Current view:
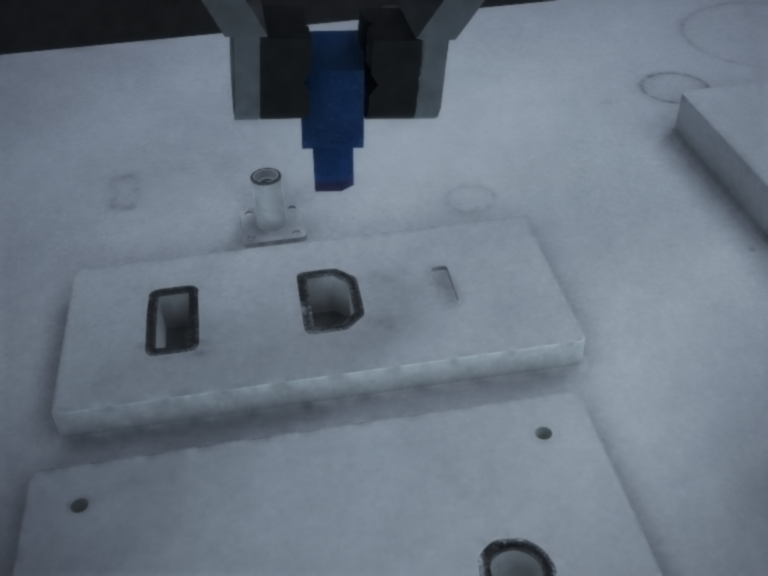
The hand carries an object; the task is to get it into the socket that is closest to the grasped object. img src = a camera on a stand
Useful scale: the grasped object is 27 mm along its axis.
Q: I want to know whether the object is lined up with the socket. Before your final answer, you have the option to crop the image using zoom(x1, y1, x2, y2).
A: zoom(100, 0, 550, 450)
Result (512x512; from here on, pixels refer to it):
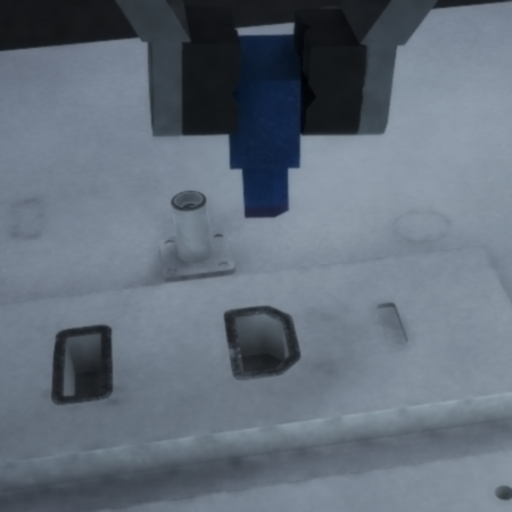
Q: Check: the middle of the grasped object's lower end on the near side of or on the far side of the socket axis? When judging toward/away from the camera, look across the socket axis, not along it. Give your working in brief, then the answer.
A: Leading end at (267, 194), socket at (262, 340)
Gap along the axis ≈ 33.6 mm
Pushed straight in, it lands at (277, 331)
Its miss has a component of 7.2 px to the far side
Scale that way ≈ 3.0 px/mm
Offset = 7.2 / 3.0 = 2.4 mm
Final answer: Far side
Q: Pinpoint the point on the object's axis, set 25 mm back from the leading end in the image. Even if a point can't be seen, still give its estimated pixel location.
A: (261, 69)
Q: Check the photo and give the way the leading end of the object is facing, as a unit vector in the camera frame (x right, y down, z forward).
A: [0.01, 0.80, 0.60]
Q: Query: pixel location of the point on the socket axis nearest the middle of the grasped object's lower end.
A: (249, 202)
